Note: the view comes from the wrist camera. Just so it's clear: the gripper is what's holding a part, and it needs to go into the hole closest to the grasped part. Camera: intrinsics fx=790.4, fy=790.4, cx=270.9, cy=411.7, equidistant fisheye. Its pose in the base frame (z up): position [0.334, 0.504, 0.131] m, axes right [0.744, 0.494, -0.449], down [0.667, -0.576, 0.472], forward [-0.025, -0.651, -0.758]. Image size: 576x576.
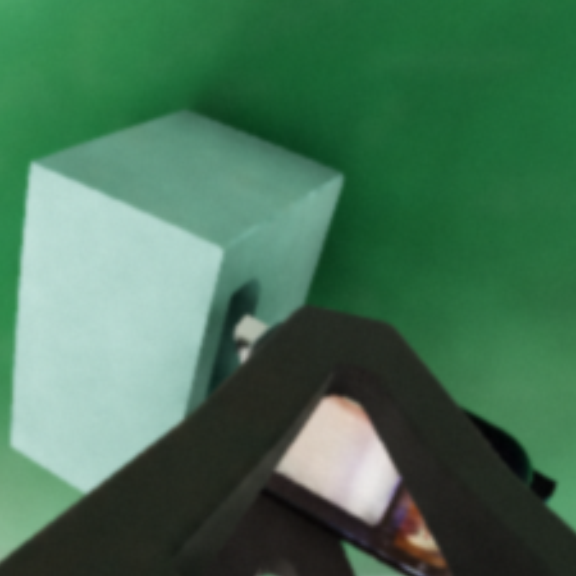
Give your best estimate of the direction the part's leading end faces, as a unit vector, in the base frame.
[-0.95, -0.30, -0.01]

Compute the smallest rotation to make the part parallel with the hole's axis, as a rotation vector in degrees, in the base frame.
[0, 1, 0]

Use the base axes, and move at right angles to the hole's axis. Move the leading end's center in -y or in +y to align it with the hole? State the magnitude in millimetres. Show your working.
Move down in the image ≈ 0.0 mm, along [0.24, -0.75, 0.62]
Move away from the camera ≈ 5.0 mm, along [0.19, -0.59, -0.78]
y: 0.0 × -0.75 + 5.0 × -0.59 = -2.9 mm
Answer: 2.9 mm -y

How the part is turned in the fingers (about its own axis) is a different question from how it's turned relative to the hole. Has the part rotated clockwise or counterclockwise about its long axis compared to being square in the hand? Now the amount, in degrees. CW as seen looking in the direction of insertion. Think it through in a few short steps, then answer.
Across its leading end, its midline runs from (220, 392) to (238, 372)
Square in the fingers, that would run from (221, 390) to (237, 373)
So it's rolled about 9° counterclockwise
Answer: 9° counterclockwise

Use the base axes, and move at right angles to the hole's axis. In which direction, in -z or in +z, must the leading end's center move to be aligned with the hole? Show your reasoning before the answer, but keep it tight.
Move down in the image ≈ 0.0 mm, along [0.24, -0.75, 0.62]
Move away from the camera ≈ 5.0 mm, along [0.19, -0.59, -0.78]
z: 0.0 × 0.62 + 5.0 × -0.78 = -3.9 mm
Answer: -z

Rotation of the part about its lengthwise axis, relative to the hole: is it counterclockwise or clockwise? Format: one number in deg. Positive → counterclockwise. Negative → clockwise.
15

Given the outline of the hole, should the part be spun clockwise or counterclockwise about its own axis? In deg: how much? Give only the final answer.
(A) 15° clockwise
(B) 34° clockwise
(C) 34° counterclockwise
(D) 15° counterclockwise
A

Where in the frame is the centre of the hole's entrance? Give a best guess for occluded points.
(223, 379)

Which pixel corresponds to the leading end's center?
(229, 382)

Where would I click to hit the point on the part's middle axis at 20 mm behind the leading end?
(337, 441)

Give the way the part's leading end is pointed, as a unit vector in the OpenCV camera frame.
[-0.85, -0.47, 0.23]

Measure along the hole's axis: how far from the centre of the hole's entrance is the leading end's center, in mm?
2.6 mm

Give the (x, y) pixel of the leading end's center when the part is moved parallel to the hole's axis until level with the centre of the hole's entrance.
(215, 374)

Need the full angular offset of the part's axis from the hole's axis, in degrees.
1
